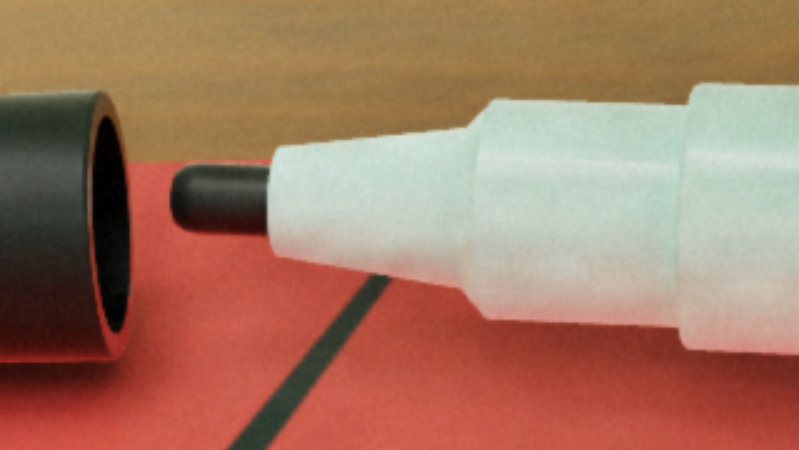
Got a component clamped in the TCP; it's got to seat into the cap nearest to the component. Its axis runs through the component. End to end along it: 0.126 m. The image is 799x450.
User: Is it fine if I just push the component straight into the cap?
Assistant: No. Tilt the component's rear end 4° toward the top of the picture and 5° away from the viewer, pivoting on its leading end. Then push it straight in.
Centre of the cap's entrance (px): (111, 225)
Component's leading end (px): (174, 197)
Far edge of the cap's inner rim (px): (129, 224)
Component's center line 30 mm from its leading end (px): (708, 218)
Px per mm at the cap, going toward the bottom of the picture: 17.9
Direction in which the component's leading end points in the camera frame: [-0.99, -0.06, 0.16]
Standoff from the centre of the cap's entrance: 3.9 mm
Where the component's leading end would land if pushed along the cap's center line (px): (106, 200)
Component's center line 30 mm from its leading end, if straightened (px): (711, 179)
